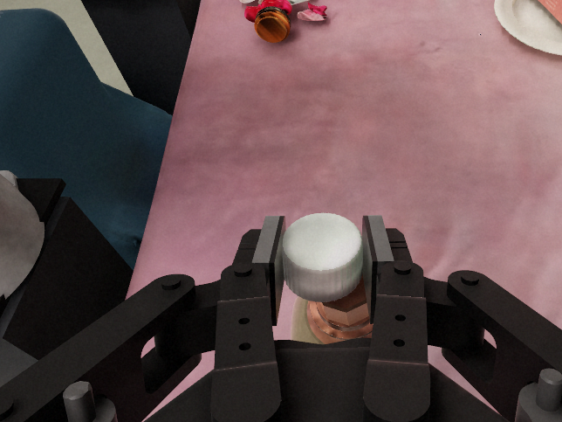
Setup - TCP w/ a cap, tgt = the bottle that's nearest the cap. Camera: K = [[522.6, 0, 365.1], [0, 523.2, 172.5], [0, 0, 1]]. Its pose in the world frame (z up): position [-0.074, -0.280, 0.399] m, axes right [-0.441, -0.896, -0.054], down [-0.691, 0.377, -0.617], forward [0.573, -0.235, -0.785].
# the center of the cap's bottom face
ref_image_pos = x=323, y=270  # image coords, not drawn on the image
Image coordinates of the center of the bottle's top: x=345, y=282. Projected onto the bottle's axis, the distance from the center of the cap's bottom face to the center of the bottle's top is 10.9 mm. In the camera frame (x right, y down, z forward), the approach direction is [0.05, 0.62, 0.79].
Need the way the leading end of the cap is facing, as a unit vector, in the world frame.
[-0.16, 0.17, -0.97]
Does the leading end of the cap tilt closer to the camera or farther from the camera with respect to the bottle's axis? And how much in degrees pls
11° closer
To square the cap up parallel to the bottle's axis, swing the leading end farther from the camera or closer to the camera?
Farther
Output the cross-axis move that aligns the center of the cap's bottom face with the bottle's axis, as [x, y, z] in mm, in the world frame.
[-2.9, -6.4, 0.0]
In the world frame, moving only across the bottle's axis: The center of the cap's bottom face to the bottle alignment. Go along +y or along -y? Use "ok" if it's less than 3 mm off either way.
-y
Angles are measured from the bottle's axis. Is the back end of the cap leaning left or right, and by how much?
Right, 7°
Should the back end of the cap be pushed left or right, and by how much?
Left, 7°
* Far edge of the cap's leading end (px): x=316, y=241
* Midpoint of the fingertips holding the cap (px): x=324, y=247
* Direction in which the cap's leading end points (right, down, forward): [-0.03, 0.77, 0.63]
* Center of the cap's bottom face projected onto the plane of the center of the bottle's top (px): x=326, y=283
